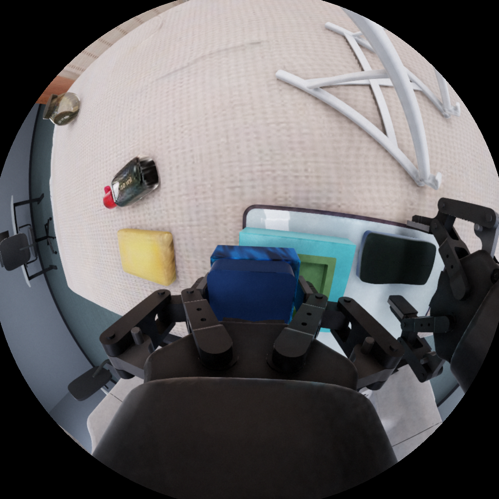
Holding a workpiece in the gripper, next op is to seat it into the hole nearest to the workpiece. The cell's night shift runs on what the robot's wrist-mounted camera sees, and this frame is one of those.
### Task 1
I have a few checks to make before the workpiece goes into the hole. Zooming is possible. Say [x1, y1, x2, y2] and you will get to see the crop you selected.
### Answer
[160, 190, 370, 400]
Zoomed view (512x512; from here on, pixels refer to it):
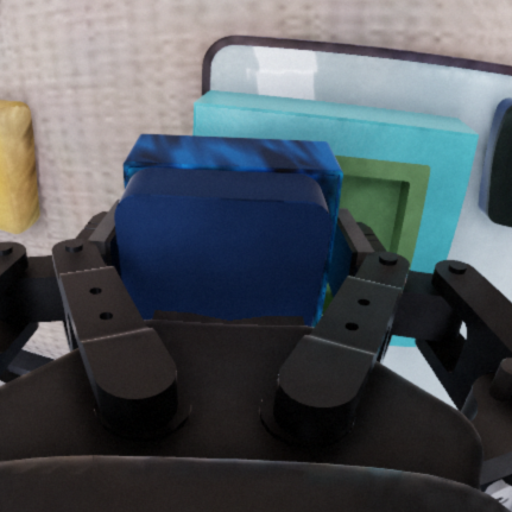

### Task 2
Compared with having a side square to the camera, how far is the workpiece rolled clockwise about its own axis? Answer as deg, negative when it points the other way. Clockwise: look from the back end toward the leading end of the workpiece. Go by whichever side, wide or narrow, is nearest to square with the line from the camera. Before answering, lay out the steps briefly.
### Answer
Across its leading end, its midline runs from (143, 213) to (323, 222)
Square to the camera, that would run from (143, 215) to (323, 220)
So it's rolled about 2° clockwise
Answer: 2

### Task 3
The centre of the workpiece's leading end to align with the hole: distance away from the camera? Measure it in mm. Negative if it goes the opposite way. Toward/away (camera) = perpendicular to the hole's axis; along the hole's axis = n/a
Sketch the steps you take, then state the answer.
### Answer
Leading end at (233, 219), hole at (316, 249)
Gap along the axis ≈ 17.7 mm
Pushed straight in, it lands at (241, 199)
Its miss has a component of 36.1 px closer to the camera
Scale that way ≈ 2.16 px/mm
Offset = 36.1 / 2.16 = 16.7 mm
Answer: 16.7

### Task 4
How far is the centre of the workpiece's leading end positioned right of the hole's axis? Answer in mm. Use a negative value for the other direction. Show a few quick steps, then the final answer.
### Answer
Leading end at (233, 219), hole at (316, 249)
Gap along the axis ≈ 17.7 mm
Pushed straight in, it lands at (241, 199)
Its miss has a component of 83.3 px left
Scale that way ≈ 2.44 px/mm
Offset = 83.3 / 2.44 = 34.1 mm
Answer: -34.1

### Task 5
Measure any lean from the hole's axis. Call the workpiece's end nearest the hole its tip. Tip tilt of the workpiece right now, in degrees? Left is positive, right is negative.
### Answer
+10°

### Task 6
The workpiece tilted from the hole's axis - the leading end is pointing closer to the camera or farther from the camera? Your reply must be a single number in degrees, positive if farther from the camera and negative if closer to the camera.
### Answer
-4

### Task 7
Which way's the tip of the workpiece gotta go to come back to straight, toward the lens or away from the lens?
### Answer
Away
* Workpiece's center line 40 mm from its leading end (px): (231, 290)
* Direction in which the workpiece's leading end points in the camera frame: [0.04, -0.38, 0.93]
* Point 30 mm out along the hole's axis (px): (315, 291)
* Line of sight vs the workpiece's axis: 32°
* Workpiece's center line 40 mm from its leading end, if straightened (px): (208, 279)
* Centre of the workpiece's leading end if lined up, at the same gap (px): (315, 272)
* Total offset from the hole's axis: 38.0 mm
